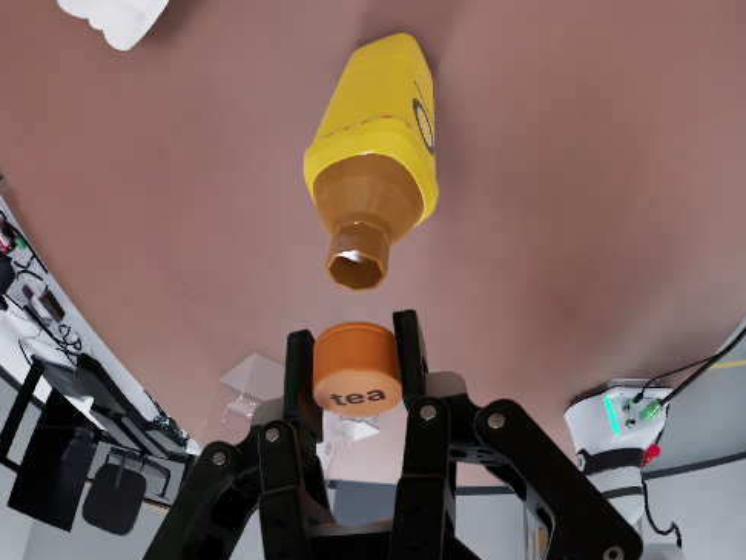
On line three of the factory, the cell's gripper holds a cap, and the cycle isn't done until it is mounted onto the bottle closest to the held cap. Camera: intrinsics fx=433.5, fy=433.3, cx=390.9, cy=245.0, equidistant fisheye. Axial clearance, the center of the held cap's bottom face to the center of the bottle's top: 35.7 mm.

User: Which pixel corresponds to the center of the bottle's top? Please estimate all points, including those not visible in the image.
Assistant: x=355, y=272
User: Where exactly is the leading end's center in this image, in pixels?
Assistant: x=356, y=347
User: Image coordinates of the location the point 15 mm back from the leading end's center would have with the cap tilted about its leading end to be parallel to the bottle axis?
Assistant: x=351, y=383
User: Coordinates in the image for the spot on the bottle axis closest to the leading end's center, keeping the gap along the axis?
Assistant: x=344, y=345
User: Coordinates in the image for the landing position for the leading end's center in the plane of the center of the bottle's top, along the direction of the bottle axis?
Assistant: x=367, y=274
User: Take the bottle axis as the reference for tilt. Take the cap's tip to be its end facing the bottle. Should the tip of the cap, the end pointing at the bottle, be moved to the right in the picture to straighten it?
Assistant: Yes
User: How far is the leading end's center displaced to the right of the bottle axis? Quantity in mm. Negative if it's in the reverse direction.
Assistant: +4.7
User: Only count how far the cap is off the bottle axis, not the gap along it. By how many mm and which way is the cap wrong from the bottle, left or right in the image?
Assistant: 4.7 mm right
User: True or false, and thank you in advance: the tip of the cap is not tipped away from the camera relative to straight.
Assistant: False
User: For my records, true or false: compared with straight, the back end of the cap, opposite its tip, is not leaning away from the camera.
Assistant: True
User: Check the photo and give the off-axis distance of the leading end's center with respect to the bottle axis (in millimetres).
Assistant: 4.7
